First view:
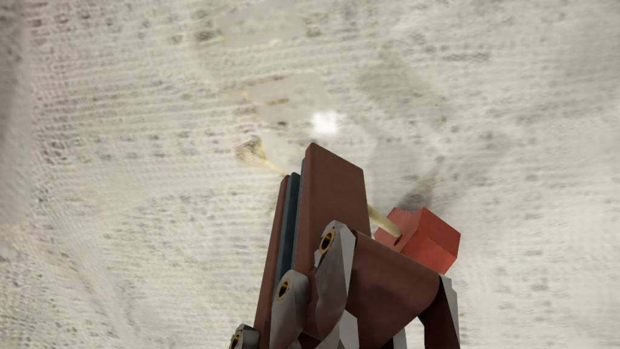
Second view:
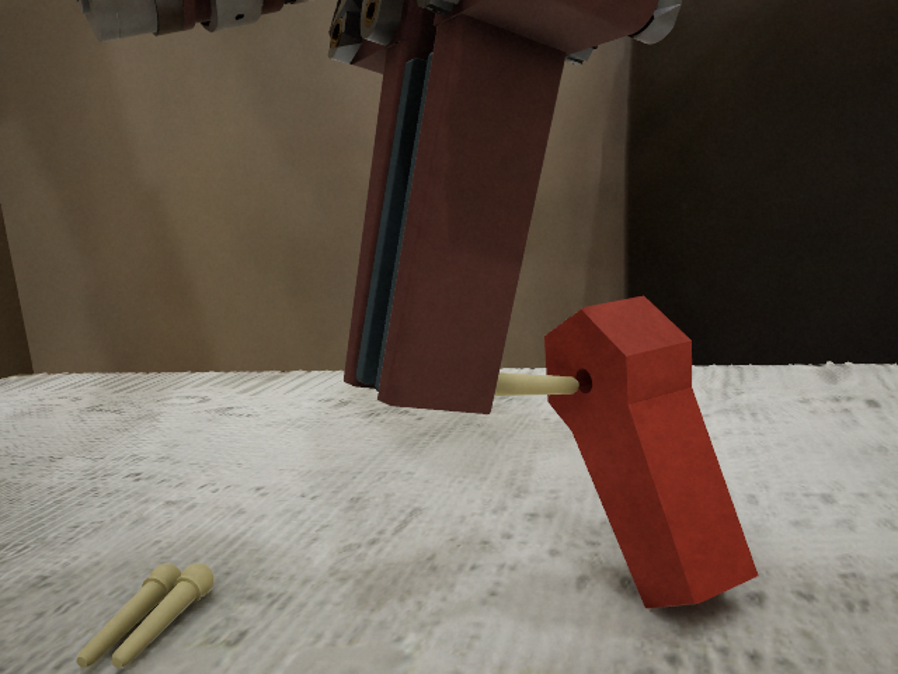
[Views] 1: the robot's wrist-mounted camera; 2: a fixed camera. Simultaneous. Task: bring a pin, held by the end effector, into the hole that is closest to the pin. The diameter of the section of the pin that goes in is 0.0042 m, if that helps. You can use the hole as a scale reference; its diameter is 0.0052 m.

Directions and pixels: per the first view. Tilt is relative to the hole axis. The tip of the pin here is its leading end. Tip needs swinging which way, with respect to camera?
Toward the camera.
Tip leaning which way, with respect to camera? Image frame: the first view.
Away from the camera.
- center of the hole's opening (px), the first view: (398, 240)
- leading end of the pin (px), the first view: (399, 234)
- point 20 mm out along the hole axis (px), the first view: (352, 206)
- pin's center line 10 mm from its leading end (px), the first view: (378, 219)
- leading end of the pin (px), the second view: (575, 385)
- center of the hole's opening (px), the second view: (583, 381)
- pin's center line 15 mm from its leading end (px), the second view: (510, 384)
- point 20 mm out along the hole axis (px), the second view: (500, 401)
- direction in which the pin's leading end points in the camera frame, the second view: [0.91, 0.04, 0.41]
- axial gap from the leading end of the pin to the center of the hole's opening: 0.8 mm
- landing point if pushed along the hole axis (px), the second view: (578, 384)
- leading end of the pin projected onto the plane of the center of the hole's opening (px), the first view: (401, 235)
